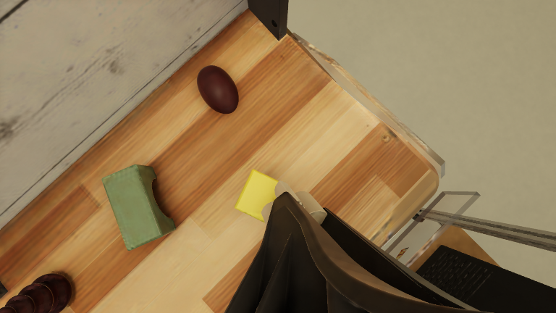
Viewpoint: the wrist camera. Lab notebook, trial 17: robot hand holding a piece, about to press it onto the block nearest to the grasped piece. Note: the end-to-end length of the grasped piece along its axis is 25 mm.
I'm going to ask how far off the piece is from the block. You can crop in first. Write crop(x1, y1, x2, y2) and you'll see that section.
crop(190, 120, 380, 310)
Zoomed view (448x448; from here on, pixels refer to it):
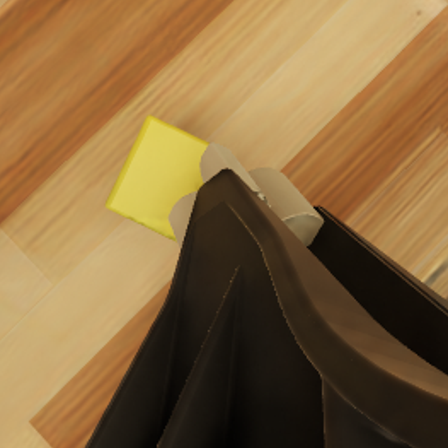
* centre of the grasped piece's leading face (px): [226, 196]
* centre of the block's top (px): [170, 181]
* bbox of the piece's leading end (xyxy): [165, 139, 286, 248]
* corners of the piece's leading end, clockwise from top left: [210, 139], [286, 173], [241, 248], [165, 219]
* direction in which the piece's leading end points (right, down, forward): [-0.27, -0.30, 0.92]
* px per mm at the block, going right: 3.5
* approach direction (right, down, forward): [-0.01, 0.09, 1.00]
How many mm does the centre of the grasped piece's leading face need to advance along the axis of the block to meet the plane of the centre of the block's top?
Can't tell exactly from nearly end-on: probably 4 to 22 mm. A look from the side would settle it.
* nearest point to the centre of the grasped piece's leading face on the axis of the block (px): [167, 184]
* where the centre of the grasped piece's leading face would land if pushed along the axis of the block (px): [225, 192]
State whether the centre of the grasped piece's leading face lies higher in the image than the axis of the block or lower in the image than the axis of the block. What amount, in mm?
3.0 mm lower
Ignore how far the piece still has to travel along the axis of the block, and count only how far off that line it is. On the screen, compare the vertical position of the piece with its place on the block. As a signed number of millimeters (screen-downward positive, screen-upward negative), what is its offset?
+3.0 mm
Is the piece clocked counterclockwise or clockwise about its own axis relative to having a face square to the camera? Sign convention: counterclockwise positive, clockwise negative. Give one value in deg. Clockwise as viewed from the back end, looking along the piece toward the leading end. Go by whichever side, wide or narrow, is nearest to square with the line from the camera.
31
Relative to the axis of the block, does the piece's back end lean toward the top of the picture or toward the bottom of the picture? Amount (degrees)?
Unclear from this view: somewhere between 7° up and 47° down. A closer look or another angle would help.
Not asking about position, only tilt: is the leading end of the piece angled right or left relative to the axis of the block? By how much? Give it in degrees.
Unclear from this view: probably between 34° left and 20° right. I'd look again from closer, or from another side.
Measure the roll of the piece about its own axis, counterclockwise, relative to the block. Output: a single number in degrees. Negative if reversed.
-2
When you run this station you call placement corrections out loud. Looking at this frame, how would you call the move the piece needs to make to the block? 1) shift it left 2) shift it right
1
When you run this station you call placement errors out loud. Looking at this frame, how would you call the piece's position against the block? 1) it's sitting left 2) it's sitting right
2
